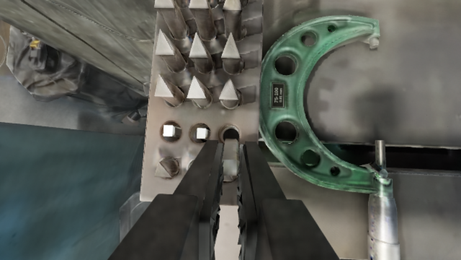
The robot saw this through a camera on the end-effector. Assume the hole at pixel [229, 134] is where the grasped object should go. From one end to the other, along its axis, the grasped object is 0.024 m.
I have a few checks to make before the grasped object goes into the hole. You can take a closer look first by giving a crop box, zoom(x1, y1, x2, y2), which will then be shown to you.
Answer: zoom(180, 110, 280, 210)
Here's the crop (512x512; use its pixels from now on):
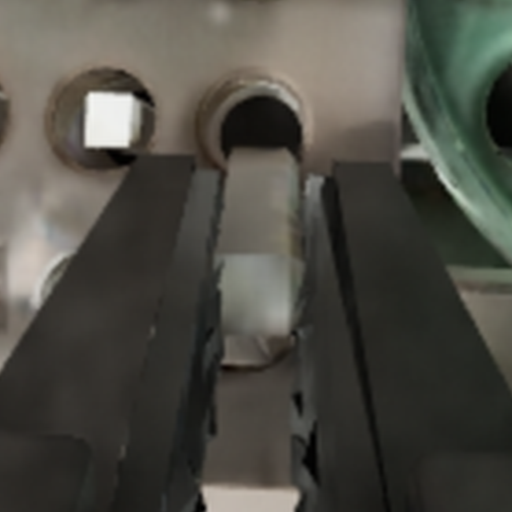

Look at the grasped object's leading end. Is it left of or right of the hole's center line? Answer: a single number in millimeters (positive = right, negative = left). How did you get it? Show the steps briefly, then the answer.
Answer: Bottom at (264, 177), hole at (254, 125)
Gap along the axis ≈ 15.8 mm
Pushed straight in, it lands at (266, 177)
Its miss has a component of 12.2 px right
Scale that way ≈ 9.03 px/mm
Offset = 12.2 / 9.03 = 1.4 mm
=> 1.4

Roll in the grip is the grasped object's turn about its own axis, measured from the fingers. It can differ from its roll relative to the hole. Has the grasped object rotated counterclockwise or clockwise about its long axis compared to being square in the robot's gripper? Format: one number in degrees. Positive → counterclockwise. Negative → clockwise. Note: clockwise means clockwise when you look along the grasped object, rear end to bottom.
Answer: 2

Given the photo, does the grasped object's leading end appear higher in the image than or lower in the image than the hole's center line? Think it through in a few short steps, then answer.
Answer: Bottom at (264, 177), hole at (254, 125)
Gap along the axis ≈ 15.8 mm
Pushed straight in, it lands at (266, 177)
Its miss has a component of 53.0 px down in the image
Scale that way ≈ 9.04 px/mm
Offset = 53.0 / 9.04 = 5.9 mm
=> Lower

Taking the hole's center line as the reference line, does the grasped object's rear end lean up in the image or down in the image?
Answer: Down

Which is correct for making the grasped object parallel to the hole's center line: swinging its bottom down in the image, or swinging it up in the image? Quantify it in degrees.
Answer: Down, 20 deg

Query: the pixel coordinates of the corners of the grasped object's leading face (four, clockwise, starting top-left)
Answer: (231, 146), (296, 147), (295, 208), (231, 207)

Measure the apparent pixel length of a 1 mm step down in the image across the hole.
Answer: 9.0

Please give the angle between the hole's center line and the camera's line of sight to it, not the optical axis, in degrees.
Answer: 4 deg

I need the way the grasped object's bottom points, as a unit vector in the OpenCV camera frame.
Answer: [0.02, -0.26, 0.97]

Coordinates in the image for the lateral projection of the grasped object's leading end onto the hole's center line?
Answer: (249, 114)

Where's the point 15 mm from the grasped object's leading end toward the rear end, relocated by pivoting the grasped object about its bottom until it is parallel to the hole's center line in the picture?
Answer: (260, 176)
